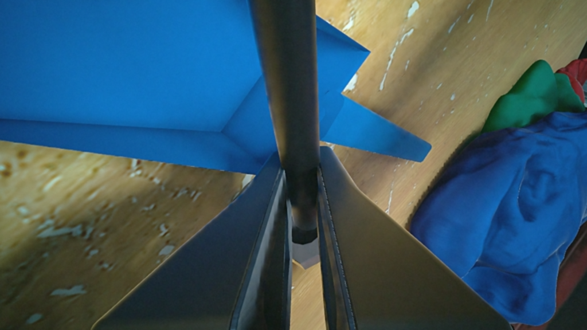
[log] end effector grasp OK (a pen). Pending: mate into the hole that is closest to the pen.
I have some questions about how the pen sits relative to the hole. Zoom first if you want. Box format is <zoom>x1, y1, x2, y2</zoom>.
<zoom>250, 190, 350, 290</zoom>
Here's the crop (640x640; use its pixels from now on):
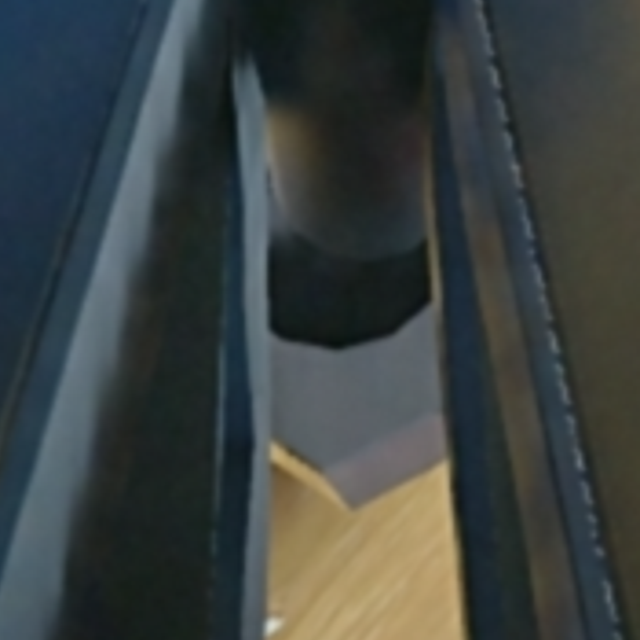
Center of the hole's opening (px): (334, 223)
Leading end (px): (367, 177)
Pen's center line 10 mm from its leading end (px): (359, 109)
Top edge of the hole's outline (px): (333, 100)
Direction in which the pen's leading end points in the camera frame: [0.08, 0.50, 0.86]
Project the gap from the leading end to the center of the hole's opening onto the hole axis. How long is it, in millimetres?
Unclear from nearly end-on: roughly 0 to 9 mm. A look from the side would settle it.
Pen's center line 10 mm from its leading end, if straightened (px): (352, 133)
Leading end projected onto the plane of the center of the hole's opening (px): (370, 185)
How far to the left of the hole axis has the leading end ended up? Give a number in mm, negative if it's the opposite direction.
-2
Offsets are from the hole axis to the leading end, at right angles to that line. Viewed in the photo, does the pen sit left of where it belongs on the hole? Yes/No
No
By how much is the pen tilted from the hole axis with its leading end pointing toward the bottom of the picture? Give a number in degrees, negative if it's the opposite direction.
+8
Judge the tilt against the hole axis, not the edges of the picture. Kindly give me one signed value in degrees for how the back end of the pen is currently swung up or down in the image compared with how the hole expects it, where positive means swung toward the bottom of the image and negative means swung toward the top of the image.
-8°
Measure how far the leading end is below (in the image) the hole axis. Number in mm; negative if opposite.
-2
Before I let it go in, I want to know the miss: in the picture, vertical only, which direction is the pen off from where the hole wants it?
Up
